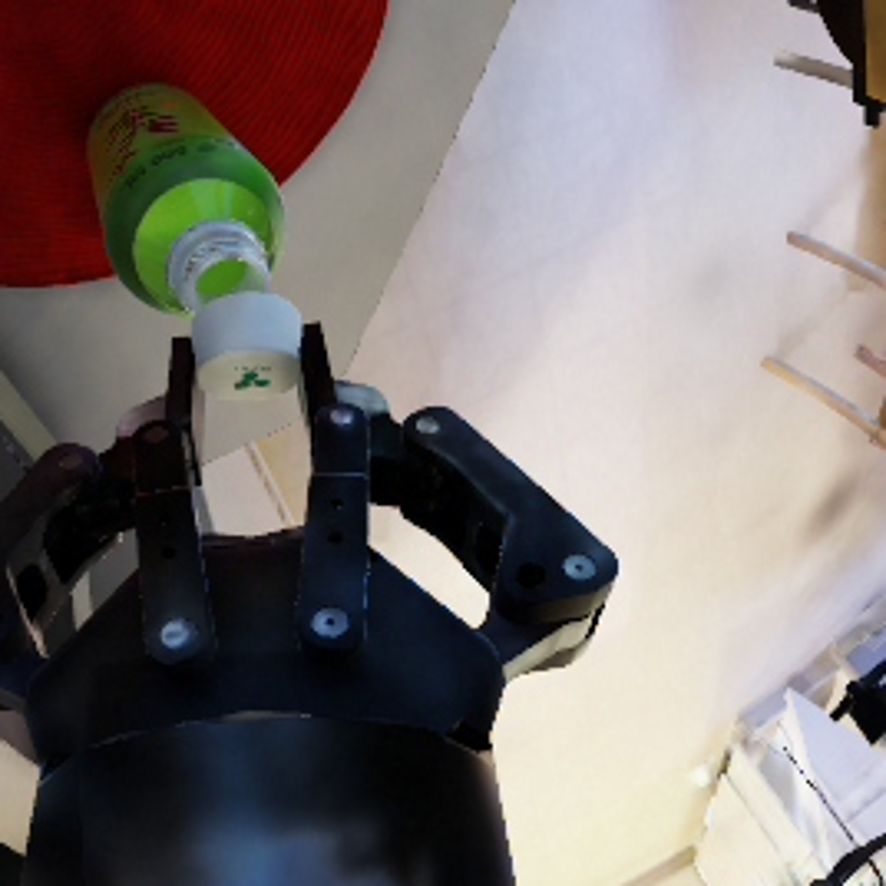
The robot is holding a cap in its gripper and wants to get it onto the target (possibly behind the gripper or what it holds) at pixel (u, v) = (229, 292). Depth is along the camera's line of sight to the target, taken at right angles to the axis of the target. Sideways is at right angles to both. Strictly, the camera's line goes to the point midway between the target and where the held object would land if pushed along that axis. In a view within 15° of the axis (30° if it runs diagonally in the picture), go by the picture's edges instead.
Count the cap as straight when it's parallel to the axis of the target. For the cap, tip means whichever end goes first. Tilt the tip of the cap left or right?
Left
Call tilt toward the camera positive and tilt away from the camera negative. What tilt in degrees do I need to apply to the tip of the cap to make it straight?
-27°
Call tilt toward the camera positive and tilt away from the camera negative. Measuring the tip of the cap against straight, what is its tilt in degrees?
+27°
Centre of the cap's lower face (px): (245,321)
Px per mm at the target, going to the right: 3.4
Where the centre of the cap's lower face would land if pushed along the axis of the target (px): (231,293)
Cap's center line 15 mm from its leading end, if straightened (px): (258,346)
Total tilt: 33°
